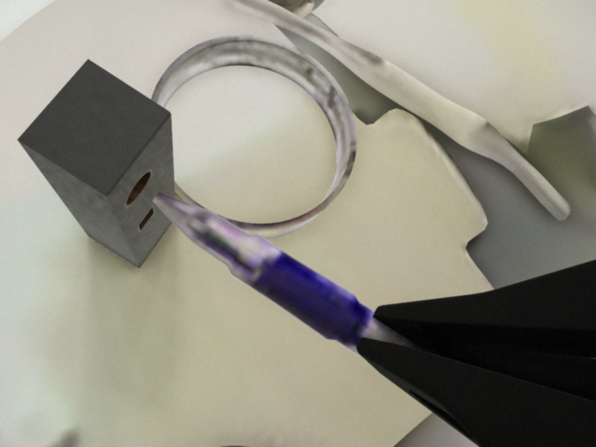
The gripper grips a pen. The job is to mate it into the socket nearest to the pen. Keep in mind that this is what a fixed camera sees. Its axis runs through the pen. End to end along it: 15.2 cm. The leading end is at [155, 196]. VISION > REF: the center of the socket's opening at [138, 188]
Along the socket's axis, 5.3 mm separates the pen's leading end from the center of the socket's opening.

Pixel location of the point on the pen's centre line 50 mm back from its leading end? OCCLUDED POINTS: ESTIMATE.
[324, 305]
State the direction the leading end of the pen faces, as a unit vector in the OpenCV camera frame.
[-0.84, -0.54, -0.04]
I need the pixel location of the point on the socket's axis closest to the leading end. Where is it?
[156, 199]
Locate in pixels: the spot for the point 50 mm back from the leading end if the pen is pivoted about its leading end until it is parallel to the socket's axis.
[325, 305]
